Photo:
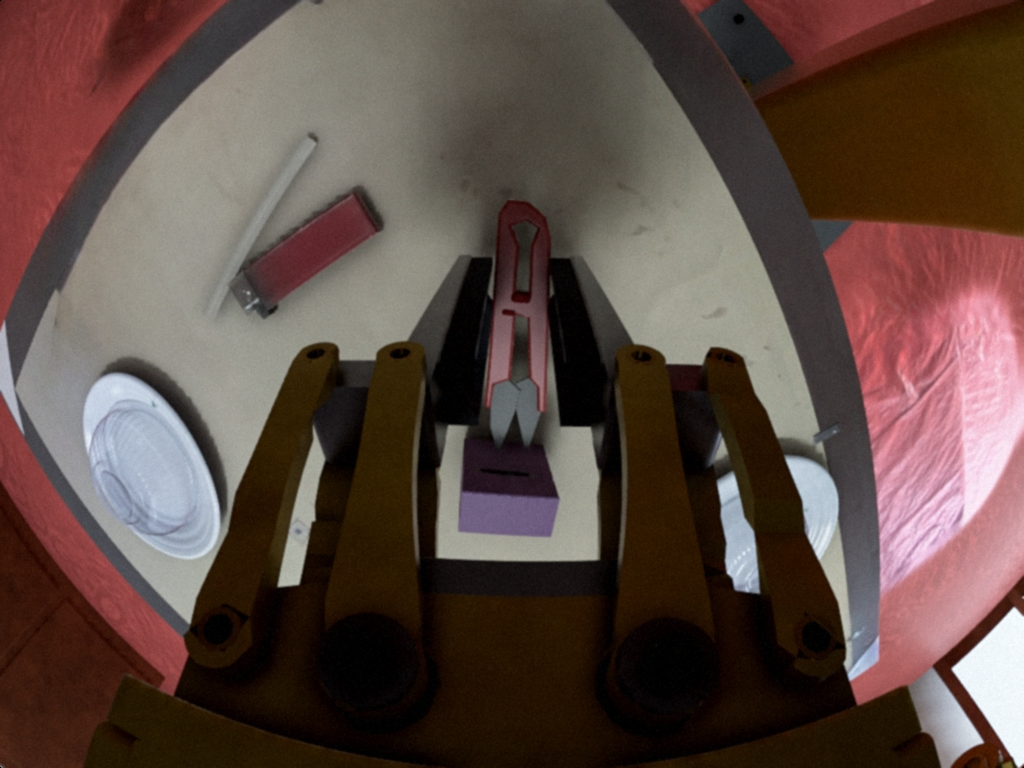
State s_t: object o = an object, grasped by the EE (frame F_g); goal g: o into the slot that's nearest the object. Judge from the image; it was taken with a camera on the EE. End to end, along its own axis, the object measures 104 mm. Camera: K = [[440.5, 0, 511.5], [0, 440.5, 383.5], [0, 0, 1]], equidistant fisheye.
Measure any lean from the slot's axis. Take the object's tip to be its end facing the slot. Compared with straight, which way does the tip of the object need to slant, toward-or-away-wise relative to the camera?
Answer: Toward the camera
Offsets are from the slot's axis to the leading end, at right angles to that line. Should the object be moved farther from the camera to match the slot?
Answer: No
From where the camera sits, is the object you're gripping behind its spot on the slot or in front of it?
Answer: Behind
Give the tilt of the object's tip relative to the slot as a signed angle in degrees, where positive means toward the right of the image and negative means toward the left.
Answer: +4.1°
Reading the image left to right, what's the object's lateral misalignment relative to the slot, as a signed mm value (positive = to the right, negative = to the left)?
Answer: +2 mm
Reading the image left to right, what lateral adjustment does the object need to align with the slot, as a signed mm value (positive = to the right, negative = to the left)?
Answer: -2 mm
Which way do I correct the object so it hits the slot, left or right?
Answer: left
